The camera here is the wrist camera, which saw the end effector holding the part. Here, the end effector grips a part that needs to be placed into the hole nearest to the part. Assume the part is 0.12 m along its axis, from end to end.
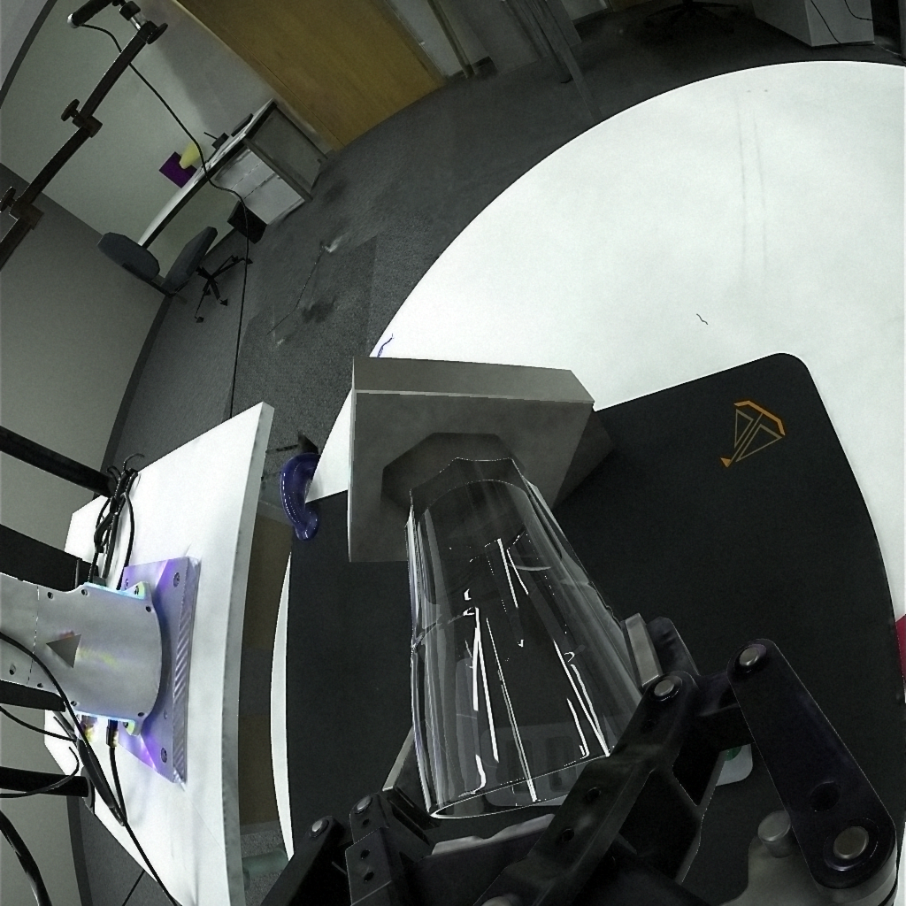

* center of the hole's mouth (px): (452, 490)
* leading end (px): (470, 506)
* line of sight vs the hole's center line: 45 deg
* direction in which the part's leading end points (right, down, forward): [-0.19, -0.62, 0.76]
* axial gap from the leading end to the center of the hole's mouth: 6.0 mm
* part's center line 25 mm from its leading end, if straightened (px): (484, 550)
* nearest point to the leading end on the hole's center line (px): (455, 500)
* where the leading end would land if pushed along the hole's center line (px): (467, 497)
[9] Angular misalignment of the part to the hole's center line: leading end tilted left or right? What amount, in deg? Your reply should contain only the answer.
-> 0 deg
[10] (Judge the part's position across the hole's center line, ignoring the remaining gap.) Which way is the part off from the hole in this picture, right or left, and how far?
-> Right, 5.7 mm
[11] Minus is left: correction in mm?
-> -5.7 mm
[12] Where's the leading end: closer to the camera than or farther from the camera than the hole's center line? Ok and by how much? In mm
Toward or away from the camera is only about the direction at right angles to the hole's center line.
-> 6.8 mm farther
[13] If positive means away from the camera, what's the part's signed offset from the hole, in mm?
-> +6.8 mm
